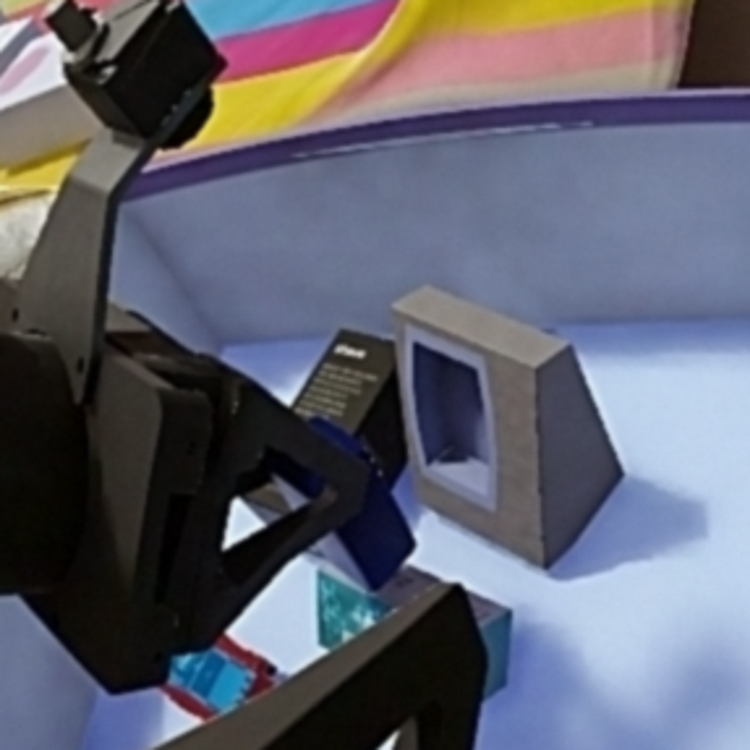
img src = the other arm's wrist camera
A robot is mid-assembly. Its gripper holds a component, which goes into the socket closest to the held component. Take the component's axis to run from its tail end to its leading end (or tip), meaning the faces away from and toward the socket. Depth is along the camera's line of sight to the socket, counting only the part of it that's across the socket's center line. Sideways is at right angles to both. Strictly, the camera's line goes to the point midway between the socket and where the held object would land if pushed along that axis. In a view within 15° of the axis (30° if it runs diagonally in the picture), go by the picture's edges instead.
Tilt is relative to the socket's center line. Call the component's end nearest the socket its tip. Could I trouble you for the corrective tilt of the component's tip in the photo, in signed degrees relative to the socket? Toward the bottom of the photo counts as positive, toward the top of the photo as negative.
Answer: +8.5°

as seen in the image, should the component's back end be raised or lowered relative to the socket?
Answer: it should be raised.

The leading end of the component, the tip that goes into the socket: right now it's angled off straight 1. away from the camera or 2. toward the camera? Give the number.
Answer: 2

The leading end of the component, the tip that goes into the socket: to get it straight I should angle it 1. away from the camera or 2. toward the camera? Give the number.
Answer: 1

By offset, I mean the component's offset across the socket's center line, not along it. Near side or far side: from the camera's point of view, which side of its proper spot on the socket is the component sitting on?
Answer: Near side

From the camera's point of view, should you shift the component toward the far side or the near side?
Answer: The far side
